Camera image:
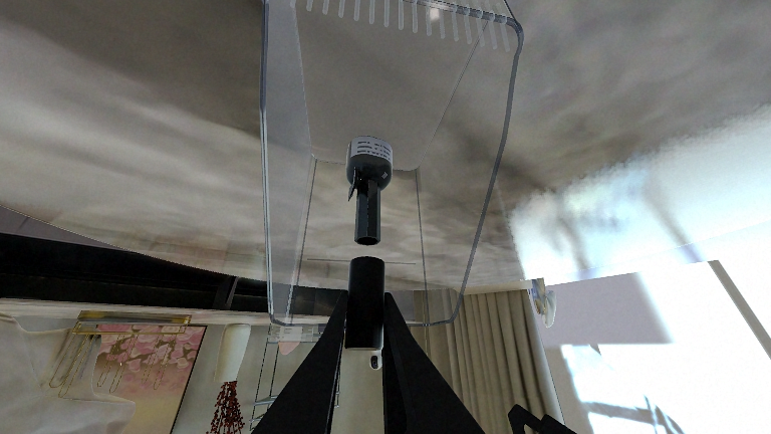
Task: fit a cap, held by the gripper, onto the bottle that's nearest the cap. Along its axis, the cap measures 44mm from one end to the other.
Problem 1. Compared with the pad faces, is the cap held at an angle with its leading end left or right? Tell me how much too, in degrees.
0°
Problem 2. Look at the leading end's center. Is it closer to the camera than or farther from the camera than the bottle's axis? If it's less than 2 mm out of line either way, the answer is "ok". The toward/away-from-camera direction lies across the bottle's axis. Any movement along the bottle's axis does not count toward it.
ok
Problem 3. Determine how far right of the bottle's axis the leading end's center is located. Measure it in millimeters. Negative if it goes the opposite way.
0.3
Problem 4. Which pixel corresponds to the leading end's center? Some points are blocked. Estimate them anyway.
(367, 263)
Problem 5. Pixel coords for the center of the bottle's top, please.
(367, 241)
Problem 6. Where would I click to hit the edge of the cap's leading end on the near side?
(367, 256)
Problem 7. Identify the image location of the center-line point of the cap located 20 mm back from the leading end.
(365, 298)
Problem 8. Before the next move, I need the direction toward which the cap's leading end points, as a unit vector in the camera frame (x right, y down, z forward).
[0.00, -0.83, 0.55]
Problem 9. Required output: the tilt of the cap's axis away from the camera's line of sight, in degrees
67
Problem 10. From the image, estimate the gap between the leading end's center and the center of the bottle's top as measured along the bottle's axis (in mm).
14.1
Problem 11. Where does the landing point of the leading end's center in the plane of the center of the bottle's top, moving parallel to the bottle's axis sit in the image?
(367, 240)
